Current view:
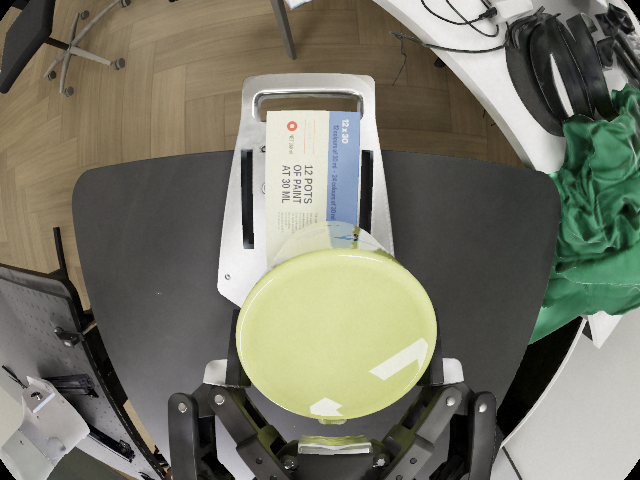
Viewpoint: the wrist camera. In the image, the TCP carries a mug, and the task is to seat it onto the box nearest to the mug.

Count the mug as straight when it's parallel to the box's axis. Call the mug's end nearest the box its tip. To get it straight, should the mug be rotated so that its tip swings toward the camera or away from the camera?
Toward the camera
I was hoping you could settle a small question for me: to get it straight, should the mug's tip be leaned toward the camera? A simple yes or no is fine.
Yes
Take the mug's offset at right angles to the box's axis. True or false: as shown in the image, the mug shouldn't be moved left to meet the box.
False
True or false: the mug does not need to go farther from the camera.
True
